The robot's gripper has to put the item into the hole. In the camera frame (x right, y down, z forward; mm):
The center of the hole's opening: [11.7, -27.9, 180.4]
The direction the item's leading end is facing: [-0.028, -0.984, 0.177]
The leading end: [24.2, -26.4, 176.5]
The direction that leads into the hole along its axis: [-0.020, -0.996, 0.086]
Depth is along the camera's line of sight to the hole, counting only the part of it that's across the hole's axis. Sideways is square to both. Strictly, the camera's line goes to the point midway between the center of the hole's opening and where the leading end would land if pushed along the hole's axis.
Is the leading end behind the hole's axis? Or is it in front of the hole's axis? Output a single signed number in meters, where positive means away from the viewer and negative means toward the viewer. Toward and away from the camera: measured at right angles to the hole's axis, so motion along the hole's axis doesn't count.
-0.0024
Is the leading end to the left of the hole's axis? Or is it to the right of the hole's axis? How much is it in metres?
Right, 0.0129 m
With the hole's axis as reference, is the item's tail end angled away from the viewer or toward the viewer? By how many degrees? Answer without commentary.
Toward, 5 degrees
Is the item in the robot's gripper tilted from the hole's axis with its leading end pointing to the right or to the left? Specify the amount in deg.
Left, 1 degree
